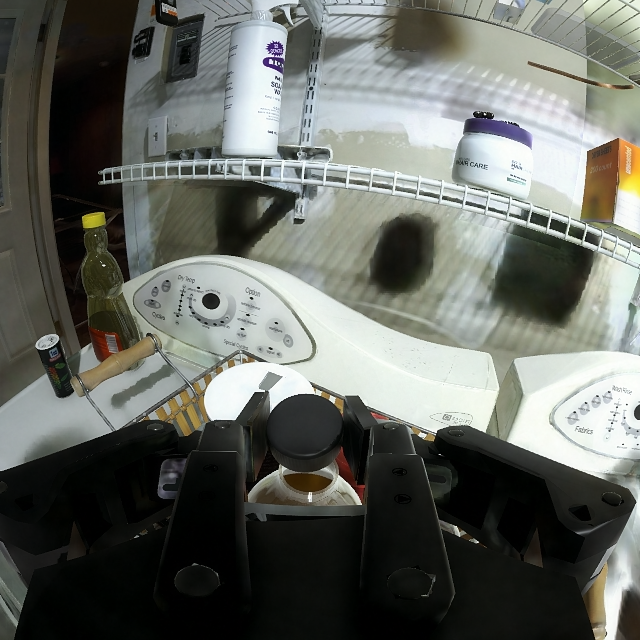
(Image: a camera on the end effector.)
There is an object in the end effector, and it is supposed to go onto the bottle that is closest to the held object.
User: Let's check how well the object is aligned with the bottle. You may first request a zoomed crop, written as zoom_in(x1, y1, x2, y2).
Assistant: zoom_in(250, 390, 380, 520)
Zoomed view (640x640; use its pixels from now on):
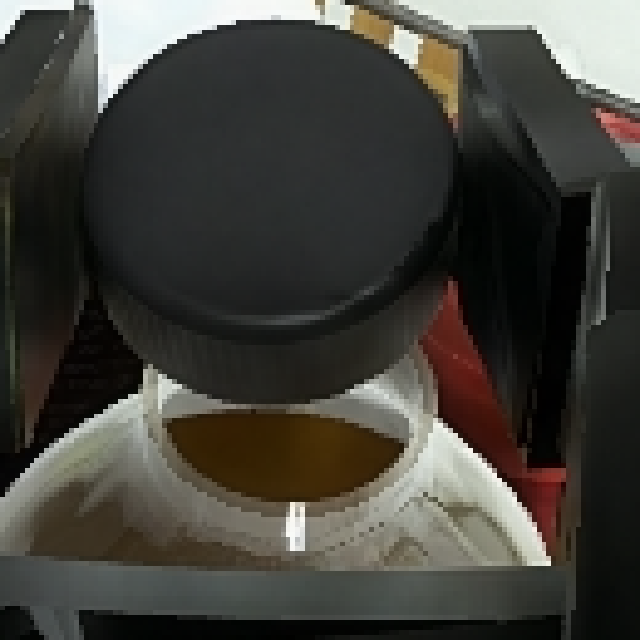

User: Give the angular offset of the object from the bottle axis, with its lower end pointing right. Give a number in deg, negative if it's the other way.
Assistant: 3

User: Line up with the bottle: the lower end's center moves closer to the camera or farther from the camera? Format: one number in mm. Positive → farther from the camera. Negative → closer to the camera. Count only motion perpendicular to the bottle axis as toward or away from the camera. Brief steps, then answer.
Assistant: Lower end at (275, 244), bottle at (289, 390)
Gap along the axis ≈ 15.4 mm
Pushed straight on, it lands at (262, 351)
Its miss has a component of 35.4 px farther from the camera
Scale that way ≈ 8.94 px/mm
Offset = 35.4 / 8.94 = 4.0 mm
=> -4.0

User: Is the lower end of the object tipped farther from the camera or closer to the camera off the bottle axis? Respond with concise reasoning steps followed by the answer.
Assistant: Lower end at (275, 244)
10 mm back along its center line: (274, 184)
If it were straight, that would be at (284, 164)
The difference has a component of 19.0 px closer to the camera
At about 9.34 px/mm, that's 19.0 / 9.34 = 2.0 mm
Its upper end leans asin(2.0 / 10) = 12° that way, so its lower end points farther from the camera
=> Farther
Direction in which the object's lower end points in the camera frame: [-0.03, 0.77, 0.64]
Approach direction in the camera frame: [-0.10, 0.88, 0.47]
